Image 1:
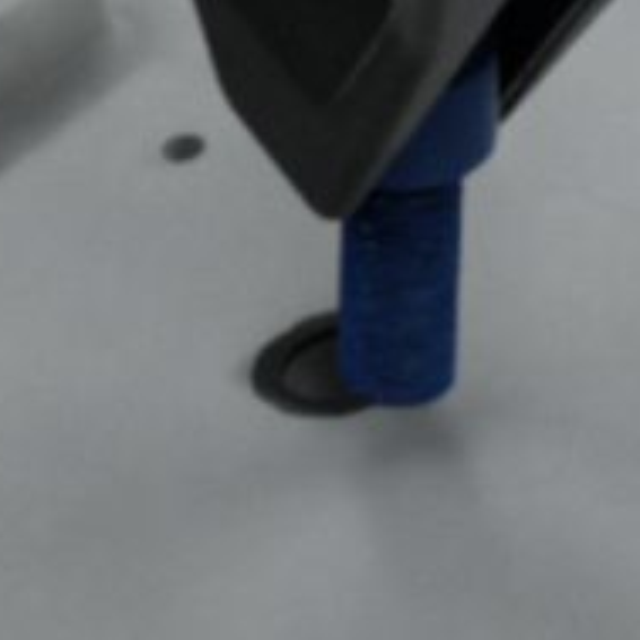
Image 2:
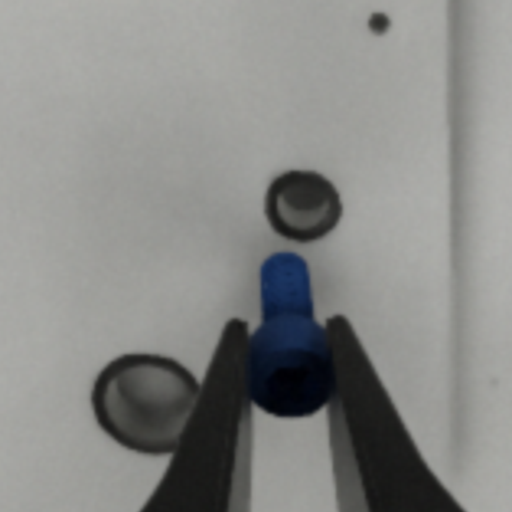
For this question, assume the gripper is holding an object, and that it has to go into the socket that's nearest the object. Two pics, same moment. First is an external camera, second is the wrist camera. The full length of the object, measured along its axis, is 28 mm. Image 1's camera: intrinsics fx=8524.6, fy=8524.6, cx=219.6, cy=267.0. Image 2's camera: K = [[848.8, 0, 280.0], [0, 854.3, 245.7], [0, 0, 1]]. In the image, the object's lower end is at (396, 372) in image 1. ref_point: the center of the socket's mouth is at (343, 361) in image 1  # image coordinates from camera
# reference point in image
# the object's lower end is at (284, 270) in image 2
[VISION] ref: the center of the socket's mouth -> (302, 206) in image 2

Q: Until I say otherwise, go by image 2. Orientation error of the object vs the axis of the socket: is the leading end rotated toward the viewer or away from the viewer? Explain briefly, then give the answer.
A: If it were straight, the object would be seen about 24° from end-on
It's seen about 33° from end-on
Its back end leans 33 - 24 = 9° away from the viewer, so its leading end points toward the viewer
Answer: Toward
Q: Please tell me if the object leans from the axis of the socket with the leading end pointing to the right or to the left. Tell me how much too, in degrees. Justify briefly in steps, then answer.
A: Leading end at (284, 270)
20 mm back along its center line: (286, 344)
If it were straight, that would be at (274, 326)
The difference has a component of 14.6 px to the right
At about 6.81 px/mm, that's 14.6 / 6.81 = 2.1 mm
Its back end leans asin(2.1 / 20) = 6° that way, so its leading end points to the left
Answer: Left, 6 degrees
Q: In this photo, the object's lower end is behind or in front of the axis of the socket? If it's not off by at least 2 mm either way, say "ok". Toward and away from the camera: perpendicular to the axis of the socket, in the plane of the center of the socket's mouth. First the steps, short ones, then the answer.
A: Image 2: leading end at (284, 270), socket at (302, 206)
Image 1: leading end at (396, 372), socket at (343, 361)
Let g be the gap along the axis, d the offset away from image 2's camera, and s the offset to the right in image 2
s ≈ -1.3 mm
In image 2 it looks 11.0 mm out along the axis: 0.34 g + 0.94 d + 0.01 s = 11.0
In image 1 it looks -1.6 mm out along the axis: 0.82 g - 0.51 d + 0.26 s = -1.6
Solving: g = 4.7 mm, d = 10.0 mm
Answer: Behind
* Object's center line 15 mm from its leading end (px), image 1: (393, 198)
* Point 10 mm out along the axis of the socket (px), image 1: (316, 245)
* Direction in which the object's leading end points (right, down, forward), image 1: [0.03, 0.79, 0.62]
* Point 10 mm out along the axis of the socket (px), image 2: (299, 228)
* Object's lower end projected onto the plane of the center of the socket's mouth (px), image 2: (286, 259)
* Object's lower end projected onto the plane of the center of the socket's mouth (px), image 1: (409, 427)
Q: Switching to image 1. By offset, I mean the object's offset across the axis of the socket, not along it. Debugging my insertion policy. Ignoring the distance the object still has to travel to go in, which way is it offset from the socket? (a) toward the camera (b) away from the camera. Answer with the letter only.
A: a
